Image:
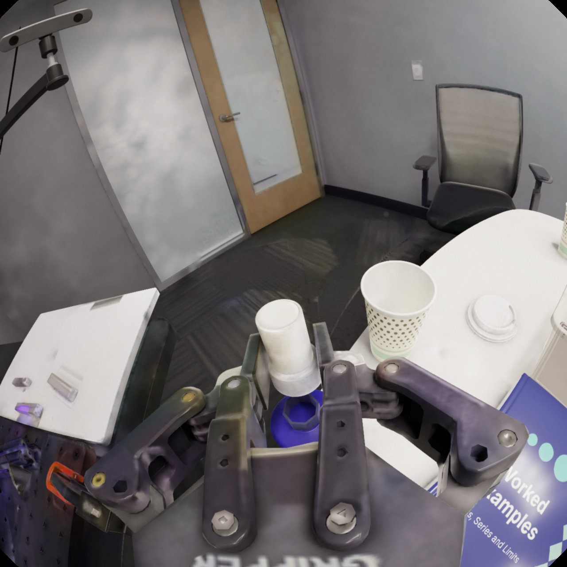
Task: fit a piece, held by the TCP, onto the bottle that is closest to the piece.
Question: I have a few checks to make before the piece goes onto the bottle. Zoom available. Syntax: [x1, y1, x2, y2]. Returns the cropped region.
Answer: [220, 290, 410, 480]
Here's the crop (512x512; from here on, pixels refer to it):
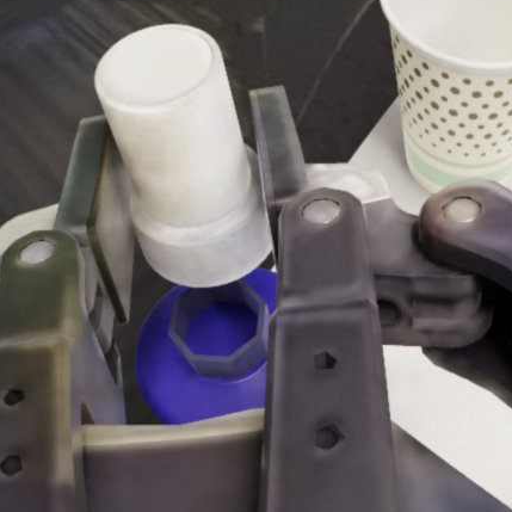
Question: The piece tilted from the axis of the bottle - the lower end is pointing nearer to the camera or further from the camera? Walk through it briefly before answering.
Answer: Lower end at [209, 229]
30 mm back along its center line: [178, 133]
If it were straight, that would be at [178, 143]
The difference has a component of 10.0 px further from the camera
At about 4.32 px/mm, that's 10.0 / 4.32 = 2.3 mm
Its top leans asin(2.3 / 30) = 4° that way, so its lower end points nearer to the camera
Answer: nearer
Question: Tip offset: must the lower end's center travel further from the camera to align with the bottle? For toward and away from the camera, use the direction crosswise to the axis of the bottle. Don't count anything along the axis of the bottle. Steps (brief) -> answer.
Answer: Lower end at [209, 229], bottle at [216, 318]
Gap along the axis ≈ 25.7 mm
Pushed straight on, it lands at [228, 283]
Its miss has a component of 28.5 px further from the camera
Scale that way ≈ 3.75 px/mm
Offset = 28.5 / 3.75 = 7.6 mm
Answer: no
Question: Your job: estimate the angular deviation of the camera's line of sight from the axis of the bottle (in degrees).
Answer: 26°
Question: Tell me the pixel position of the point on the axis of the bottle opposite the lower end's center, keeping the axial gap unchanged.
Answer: [195, 268]
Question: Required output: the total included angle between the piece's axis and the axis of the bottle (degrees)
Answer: 5°
